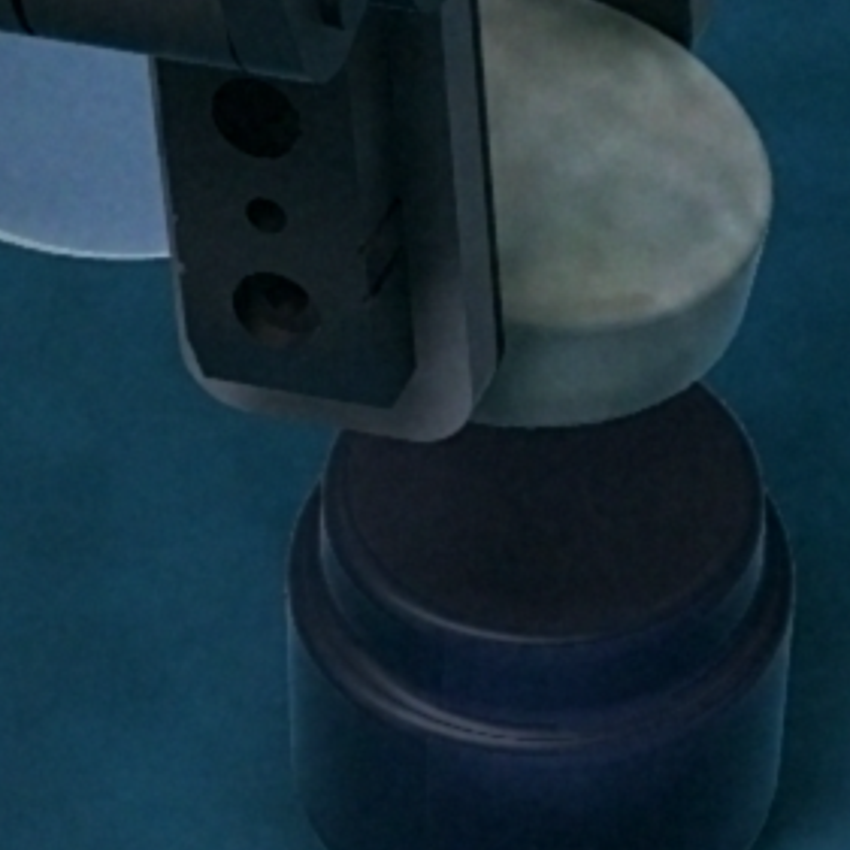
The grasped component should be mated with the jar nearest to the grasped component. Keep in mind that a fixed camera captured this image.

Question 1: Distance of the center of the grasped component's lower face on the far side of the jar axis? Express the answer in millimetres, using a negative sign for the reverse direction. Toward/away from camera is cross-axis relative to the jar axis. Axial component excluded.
-7
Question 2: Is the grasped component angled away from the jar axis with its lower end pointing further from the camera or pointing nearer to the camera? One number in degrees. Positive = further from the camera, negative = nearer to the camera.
-6
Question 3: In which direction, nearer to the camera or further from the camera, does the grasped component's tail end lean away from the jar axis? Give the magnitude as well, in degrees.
further, 6 deg
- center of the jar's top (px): (544, 479)
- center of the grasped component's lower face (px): (479, 247)
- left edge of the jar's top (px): (322, 473)
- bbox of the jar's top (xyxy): [323, 319, 764, 645]
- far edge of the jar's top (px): (547, 318)
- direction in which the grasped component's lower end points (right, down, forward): [-0.22, 0.73, 0.65]
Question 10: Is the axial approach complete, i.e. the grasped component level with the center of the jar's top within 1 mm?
no
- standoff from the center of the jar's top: 33 mm
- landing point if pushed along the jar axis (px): (474, 541)
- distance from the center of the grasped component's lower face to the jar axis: 9 mm
